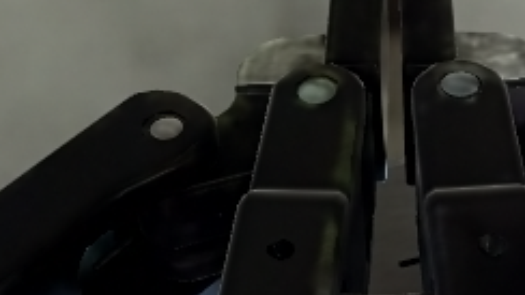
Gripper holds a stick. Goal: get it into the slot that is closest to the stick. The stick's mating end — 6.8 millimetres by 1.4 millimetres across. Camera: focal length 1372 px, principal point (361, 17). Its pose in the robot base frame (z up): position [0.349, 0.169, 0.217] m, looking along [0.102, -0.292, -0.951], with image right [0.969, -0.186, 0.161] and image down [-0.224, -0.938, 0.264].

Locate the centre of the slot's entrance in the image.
(421, 259)

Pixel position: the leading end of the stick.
(397, 157)

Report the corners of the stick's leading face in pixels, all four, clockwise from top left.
(376, 159), (415, 151), (418, 155), (379, 163)

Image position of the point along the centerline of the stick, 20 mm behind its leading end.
(394, 44)

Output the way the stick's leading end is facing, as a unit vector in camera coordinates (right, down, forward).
[0.04, 0.92, 0.39]

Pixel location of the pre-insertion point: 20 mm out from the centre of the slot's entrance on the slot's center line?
(400, 149)

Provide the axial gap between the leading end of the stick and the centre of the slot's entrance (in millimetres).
17.9 mm

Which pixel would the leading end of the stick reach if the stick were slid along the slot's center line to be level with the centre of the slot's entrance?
(416, 254)

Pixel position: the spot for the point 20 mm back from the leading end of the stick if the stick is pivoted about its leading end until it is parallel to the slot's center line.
(374, 42)

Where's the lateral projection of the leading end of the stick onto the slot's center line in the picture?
(402, 161)

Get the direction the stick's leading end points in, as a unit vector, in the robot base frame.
[-0.13, -0.98, -0.12]

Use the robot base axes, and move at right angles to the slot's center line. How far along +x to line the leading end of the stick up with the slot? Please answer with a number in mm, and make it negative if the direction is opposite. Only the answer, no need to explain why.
0.5

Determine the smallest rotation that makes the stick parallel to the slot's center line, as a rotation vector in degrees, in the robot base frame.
[-7, 0, 8]

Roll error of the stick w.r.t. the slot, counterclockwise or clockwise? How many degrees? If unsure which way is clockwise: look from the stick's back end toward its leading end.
Counterclockwise, 9°

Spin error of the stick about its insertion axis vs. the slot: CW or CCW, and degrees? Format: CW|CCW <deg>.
CCW 9

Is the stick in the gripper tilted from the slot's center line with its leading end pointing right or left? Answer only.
Left

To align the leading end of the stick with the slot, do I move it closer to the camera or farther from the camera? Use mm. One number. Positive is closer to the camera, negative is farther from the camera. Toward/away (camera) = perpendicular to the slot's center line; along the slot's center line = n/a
2.0

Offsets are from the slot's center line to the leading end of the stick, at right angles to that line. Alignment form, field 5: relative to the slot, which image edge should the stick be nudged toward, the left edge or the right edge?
Right edge

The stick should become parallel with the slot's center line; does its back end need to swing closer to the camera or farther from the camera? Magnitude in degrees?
Farther, 6°

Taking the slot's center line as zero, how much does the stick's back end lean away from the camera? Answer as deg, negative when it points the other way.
-6
